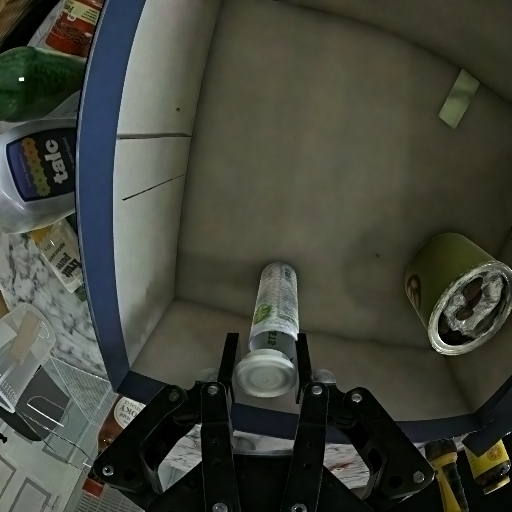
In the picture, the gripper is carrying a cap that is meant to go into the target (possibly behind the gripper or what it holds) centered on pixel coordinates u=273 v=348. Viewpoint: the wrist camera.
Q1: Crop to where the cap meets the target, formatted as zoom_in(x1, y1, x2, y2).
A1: zoom_in(230, 290, 350, 410)
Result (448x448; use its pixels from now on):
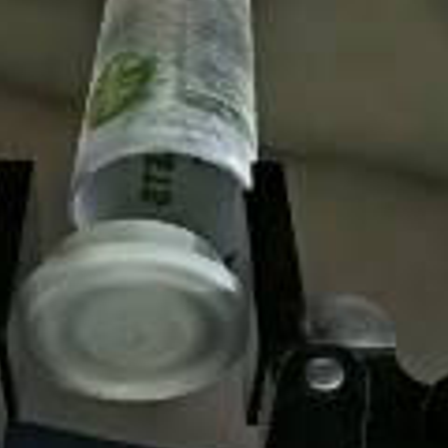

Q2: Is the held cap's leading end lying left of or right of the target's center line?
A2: left

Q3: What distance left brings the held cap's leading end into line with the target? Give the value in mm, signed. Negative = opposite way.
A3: -3.5

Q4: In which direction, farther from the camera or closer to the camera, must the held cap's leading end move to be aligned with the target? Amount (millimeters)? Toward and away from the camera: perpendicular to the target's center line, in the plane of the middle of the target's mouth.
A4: 4.3 mm closer

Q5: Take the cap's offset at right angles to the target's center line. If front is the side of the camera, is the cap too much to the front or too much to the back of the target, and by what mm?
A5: Too much to the back, 4.3 mm.
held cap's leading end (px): [133, 281]
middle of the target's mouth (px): [162, 216]
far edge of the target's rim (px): [156, 274]
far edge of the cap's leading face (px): [129, 334]
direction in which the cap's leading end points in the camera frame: [0.05, -0.44, 0.90]
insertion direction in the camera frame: [0.11, -0.43, 0.90]
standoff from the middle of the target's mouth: 10.1 mm
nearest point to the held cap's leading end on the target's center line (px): [158, 264]
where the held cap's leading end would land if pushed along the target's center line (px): [138, 233]
